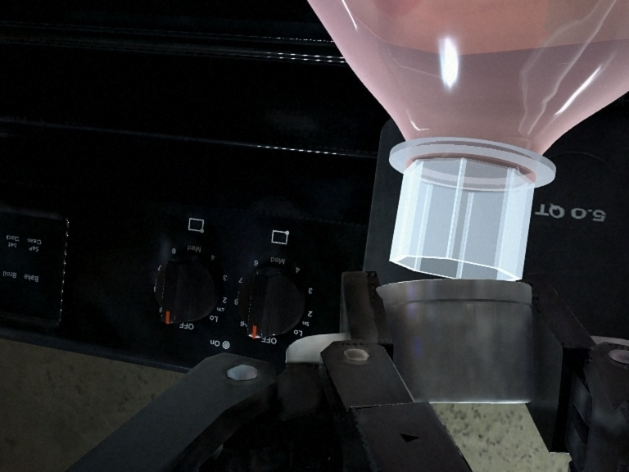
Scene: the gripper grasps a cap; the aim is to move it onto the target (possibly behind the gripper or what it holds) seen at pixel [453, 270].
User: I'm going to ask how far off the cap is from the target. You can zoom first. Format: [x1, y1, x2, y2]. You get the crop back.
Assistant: [389, 170, 629, 410]
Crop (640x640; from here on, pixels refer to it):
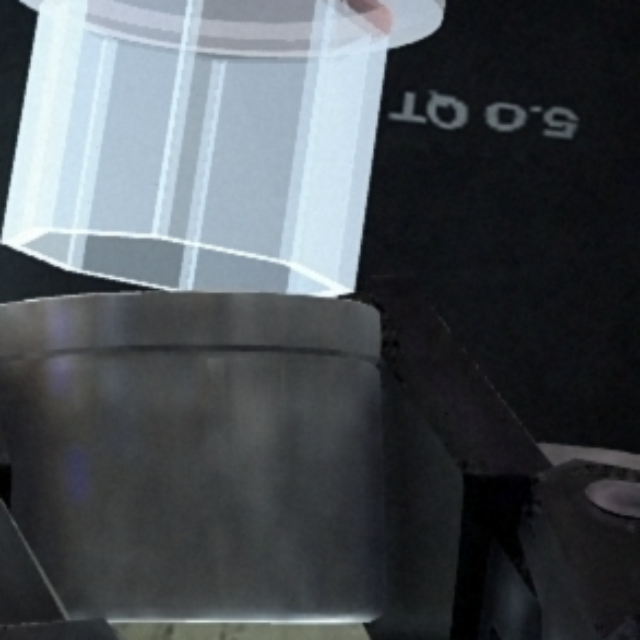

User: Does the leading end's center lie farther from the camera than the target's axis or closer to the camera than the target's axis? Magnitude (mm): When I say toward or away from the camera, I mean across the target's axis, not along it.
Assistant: farther, 4.1 mm

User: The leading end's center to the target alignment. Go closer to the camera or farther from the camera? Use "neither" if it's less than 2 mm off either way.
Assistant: closer

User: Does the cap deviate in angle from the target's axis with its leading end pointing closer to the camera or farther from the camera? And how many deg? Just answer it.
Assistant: farther, 1°

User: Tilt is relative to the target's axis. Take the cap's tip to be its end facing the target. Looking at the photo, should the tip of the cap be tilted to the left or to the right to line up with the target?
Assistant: To the right.

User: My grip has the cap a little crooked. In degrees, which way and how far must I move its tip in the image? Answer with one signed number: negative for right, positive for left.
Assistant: -10°
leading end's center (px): [165, 314]
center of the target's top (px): [170, 268]
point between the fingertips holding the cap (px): [132, 383]
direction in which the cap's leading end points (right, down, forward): [0.00, -0.98, 0.22]
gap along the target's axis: 3.0 mm
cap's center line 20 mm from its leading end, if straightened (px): [128, 572]
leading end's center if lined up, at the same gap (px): [165, 306]
